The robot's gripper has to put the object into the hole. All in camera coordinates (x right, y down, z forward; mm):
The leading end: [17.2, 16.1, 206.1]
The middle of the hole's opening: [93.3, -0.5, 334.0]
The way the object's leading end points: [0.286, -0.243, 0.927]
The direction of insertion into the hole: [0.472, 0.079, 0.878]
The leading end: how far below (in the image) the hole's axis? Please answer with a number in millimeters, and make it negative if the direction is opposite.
28.0

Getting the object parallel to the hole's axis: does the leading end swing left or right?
right

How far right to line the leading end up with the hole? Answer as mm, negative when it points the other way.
7.6

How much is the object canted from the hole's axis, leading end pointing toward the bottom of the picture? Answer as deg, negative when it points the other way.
-19
